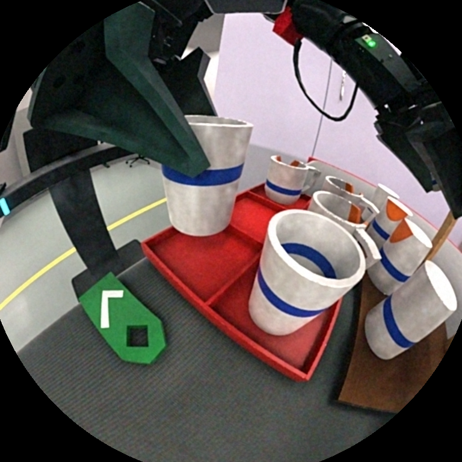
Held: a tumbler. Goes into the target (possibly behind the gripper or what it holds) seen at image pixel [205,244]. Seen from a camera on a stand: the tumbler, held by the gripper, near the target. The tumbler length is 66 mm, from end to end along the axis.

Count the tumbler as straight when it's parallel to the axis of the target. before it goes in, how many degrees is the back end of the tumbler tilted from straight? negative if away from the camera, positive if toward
+3°

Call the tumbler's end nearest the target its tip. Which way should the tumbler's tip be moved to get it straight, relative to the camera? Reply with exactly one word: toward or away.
toward
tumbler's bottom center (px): (200, 215)
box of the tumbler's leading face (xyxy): [170, 198, 230, 236]
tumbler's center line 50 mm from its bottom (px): (203, 146)
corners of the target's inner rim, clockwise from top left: (144, 242), (206, 210), (266, 245), (204, 302)
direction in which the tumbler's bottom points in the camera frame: [-0.13, 0.74, 0.66]
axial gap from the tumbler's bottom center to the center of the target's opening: 30.2 mm
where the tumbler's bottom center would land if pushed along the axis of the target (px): (200, 245)
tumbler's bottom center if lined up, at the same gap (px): (205, 214)
